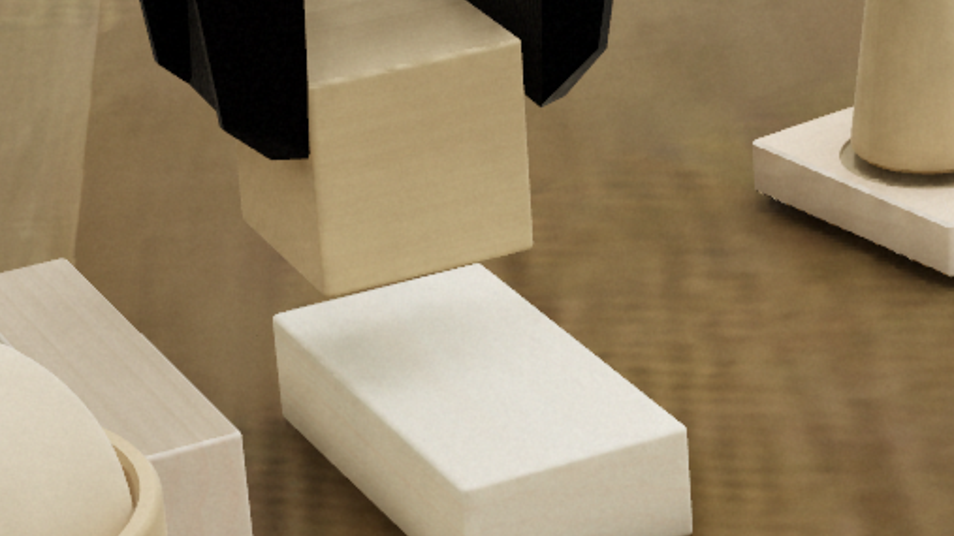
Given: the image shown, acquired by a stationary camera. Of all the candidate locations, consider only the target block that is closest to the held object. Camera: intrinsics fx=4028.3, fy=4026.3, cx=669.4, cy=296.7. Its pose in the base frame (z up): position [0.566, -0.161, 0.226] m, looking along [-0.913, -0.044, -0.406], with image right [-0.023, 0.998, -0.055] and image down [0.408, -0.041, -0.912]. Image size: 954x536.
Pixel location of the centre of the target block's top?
(471, 367)
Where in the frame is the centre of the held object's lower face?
(386, 235)
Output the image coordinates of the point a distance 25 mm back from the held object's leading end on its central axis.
(372, 48)
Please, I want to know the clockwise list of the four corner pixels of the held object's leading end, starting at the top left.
(241, 220), (443, 174), (535, 249), (325, 300)
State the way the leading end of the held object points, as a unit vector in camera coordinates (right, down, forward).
[0.04, 0.91, 0.42]
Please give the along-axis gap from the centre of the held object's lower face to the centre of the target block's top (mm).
16 mm
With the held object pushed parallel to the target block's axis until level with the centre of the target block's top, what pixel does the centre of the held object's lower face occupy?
(396, 348)
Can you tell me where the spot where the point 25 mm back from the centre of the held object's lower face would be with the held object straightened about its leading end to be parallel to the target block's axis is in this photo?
(369, 47)
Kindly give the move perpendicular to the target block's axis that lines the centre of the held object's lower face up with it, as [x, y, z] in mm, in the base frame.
[6.7, 9.9, 0.0]
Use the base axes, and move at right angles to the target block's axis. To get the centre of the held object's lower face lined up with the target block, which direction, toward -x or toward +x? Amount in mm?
+x, 7 mm
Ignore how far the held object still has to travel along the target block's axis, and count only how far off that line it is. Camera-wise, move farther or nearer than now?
Nearer
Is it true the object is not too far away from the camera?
No
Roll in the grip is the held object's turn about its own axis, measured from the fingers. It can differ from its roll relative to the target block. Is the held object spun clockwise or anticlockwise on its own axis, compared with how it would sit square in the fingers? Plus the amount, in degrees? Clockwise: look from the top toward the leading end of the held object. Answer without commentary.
0°
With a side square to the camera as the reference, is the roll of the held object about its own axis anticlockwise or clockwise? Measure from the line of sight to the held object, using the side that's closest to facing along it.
anticlockwise
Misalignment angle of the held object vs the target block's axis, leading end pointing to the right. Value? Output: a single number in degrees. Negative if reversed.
-1
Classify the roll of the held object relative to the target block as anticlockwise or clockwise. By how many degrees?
0°
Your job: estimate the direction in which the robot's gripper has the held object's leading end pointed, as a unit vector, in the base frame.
[-0.01, -0.02, -1.00]
